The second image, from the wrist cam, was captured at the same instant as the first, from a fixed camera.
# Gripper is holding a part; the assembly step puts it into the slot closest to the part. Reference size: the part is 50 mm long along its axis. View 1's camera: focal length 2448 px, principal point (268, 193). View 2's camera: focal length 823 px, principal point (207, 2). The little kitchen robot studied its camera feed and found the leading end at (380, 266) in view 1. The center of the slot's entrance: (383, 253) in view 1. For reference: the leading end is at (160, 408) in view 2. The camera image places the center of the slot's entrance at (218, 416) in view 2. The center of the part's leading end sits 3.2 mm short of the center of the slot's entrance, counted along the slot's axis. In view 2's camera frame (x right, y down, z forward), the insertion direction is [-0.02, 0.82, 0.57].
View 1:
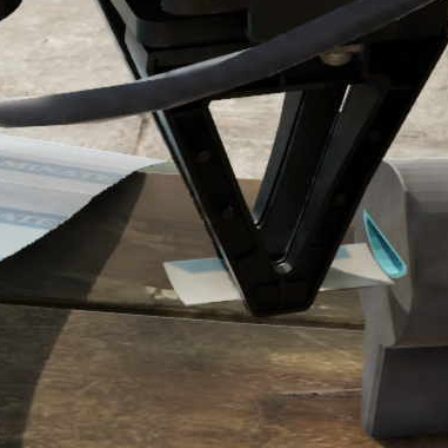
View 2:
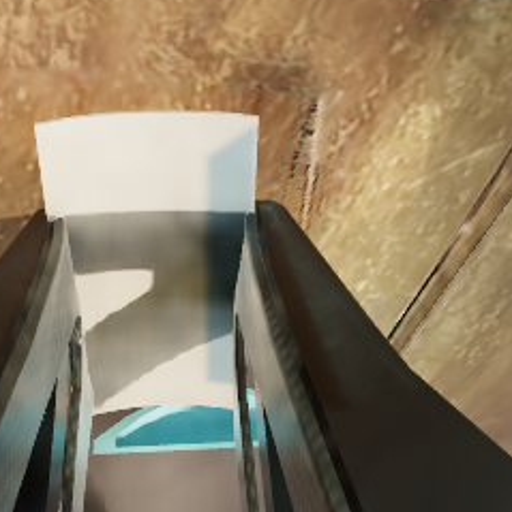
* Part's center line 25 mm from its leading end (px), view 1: (278, 276)
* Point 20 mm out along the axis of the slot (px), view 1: (303, 256)
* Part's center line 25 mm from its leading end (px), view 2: (154, 282)
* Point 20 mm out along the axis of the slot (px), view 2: (221, 329)
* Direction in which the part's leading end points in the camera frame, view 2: [0.00, 0.86, 0.52]
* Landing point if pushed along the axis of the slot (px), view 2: (160, 421)
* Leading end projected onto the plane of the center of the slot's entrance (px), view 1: (393, 265)

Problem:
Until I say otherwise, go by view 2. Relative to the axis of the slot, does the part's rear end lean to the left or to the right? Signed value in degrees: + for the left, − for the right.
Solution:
1

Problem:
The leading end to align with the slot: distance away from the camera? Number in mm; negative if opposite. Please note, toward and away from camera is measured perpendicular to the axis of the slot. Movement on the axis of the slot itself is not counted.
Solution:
0.7

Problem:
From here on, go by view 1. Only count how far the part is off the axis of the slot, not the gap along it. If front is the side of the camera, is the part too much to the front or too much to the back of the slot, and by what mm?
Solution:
Too much to the front, 7.2 mm.

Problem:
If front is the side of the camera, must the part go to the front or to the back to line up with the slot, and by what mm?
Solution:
To the back, 7.2 mm.
